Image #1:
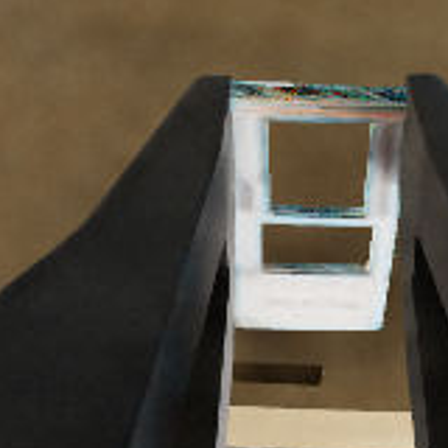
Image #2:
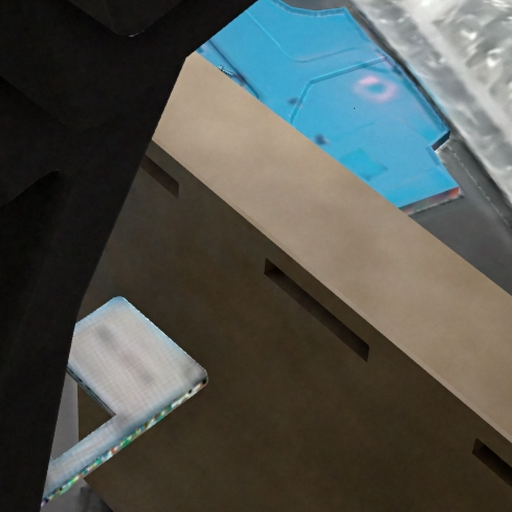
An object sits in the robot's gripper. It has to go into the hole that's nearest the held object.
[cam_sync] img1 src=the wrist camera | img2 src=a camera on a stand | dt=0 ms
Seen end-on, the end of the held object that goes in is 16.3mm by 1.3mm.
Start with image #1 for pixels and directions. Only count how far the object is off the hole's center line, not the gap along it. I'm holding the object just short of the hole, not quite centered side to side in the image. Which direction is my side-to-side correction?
Leftward.
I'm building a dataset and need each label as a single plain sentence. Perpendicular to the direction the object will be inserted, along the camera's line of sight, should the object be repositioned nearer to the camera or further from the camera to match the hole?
It should be repositioned further from the camera.
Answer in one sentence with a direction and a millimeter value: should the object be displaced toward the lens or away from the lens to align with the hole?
It should be displaced 0.6 mm away from the lens.
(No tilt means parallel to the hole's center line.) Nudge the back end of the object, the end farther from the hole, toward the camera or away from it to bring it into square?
Toward the camera
